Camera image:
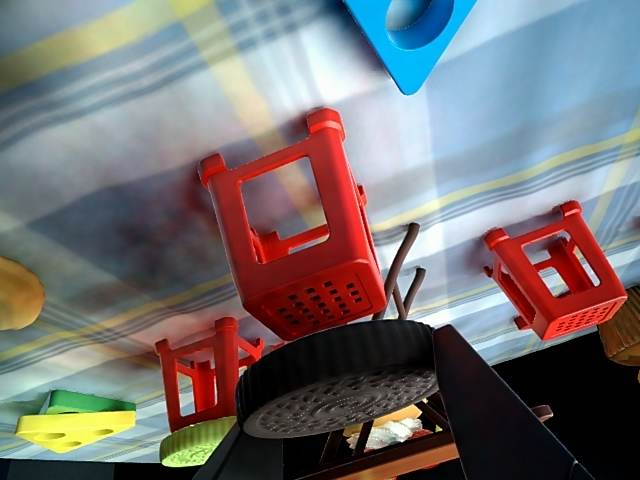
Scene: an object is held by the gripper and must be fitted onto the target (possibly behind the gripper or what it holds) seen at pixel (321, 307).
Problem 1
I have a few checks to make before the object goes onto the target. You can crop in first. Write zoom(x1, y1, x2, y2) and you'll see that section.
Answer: zoom(130, 80, 500, 450)
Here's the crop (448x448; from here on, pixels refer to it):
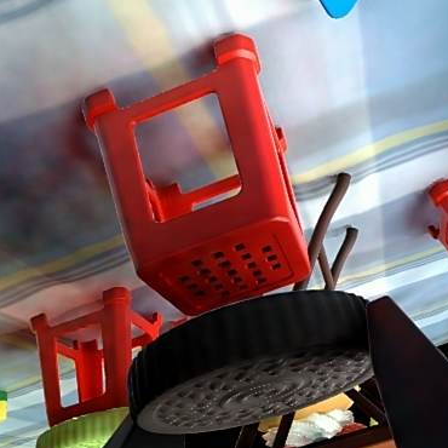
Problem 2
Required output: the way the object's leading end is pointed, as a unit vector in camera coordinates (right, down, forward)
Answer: [-0.22, -0.78, 0.59]
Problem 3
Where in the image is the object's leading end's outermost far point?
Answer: [261, 379]
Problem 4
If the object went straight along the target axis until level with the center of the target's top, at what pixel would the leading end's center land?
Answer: [237, 285]
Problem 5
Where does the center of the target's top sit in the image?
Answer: [231, 275]
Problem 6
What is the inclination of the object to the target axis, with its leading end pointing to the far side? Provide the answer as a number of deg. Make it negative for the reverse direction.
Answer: +1
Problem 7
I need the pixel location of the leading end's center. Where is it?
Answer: [253, 347]
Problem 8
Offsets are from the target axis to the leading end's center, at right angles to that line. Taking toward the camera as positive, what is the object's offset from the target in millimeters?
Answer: -5.3 mm
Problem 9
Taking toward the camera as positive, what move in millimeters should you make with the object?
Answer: 5.3 mm
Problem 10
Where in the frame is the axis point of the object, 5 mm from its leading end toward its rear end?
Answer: [260, 375]
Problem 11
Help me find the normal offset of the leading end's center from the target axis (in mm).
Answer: 5.3 mm
